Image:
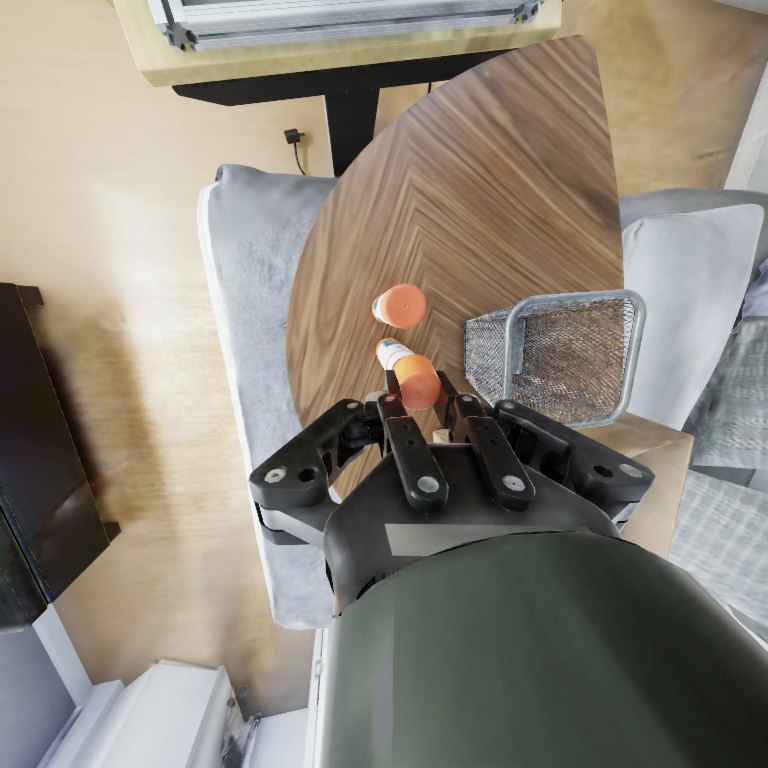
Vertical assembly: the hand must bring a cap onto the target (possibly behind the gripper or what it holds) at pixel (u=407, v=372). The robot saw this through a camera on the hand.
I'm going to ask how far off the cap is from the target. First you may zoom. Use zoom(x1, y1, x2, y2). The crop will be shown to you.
zoom(360, 340, 460, 440)
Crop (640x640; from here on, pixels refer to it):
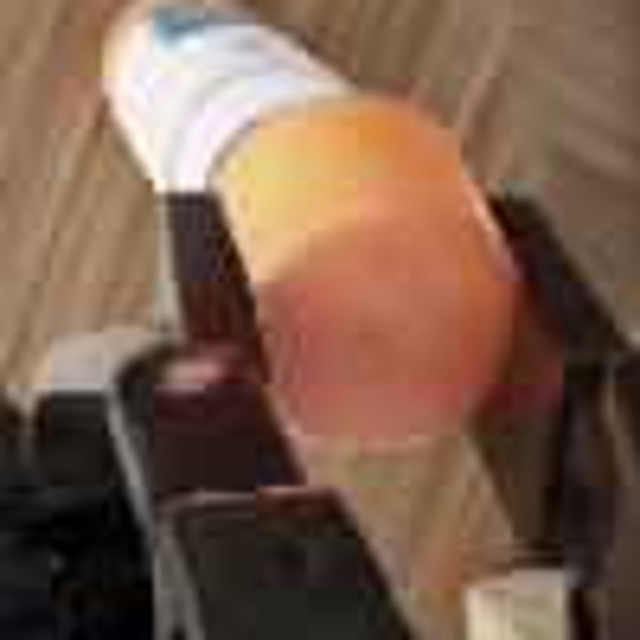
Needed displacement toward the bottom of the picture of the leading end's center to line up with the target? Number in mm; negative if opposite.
1
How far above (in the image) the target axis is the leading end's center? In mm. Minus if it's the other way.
1
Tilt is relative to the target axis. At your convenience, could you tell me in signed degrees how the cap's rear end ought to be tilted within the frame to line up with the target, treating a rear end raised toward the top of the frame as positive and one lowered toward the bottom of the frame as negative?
+14°
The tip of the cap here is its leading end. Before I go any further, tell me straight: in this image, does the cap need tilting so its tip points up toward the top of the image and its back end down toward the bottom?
No
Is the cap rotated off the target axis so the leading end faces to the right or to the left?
Right
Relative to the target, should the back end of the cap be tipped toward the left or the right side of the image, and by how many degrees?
Toward the right side, 3 degrees
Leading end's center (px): [339, 213]
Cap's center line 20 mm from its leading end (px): [372, 309]
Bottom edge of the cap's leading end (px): [330, 325]
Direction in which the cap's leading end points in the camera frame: [-0.06, -0.49, 0.87]
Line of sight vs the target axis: 18°
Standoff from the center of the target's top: 6 mm
